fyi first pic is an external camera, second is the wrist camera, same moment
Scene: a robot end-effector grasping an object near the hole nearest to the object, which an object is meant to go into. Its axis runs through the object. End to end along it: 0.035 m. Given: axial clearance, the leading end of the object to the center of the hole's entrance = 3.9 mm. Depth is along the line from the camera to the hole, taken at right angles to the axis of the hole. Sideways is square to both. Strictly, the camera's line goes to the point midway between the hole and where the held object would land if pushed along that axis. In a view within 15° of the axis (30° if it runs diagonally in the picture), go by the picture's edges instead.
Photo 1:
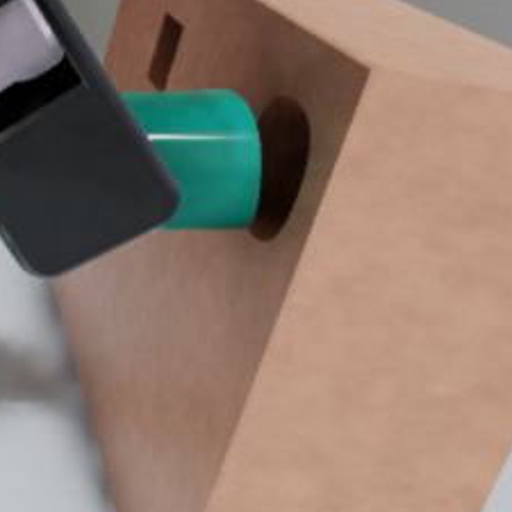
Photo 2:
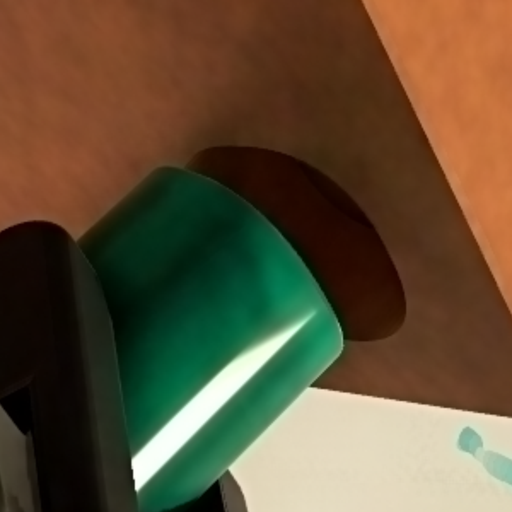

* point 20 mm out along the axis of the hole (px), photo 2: (134, 429)
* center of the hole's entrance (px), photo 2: (291, 245)
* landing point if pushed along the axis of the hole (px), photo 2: (277, 225)
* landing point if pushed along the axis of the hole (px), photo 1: (266, 164)
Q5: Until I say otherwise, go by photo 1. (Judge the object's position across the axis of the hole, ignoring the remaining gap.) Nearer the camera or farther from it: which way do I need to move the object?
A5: Nearer the camera.
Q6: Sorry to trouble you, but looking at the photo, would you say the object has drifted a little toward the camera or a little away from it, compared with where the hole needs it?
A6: away
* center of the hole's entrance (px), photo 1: (271, 167)
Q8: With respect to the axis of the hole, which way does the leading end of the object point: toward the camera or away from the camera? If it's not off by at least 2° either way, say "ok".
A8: ok
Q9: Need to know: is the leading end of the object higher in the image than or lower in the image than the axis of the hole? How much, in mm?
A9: higher, 0.2 mm
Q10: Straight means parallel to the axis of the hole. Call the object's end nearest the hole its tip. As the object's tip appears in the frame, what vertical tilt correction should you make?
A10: Tip tilted down
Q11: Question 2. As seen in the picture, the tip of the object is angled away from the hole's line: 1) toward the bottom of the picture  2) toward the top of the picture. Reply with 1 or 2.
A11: 2
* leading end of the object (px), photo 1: (235, 158)
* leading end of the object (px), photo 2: (247, 259)
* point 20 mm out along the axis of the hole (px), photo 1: (114, 136)
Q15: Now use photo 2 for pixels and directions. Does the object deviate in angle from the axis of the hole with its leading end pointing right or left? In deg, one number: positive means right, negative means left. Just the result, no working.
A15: +5
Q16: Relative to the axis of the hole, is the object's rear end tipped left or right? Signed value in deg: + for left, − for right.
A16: +5
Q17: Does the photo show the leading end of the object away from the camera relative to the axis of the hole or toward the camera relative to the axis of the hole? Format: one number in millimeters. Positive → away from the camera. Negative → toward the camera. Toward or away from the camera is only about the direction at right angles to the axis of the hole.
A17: -0.9
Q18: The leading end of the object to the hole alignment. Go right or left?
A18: right
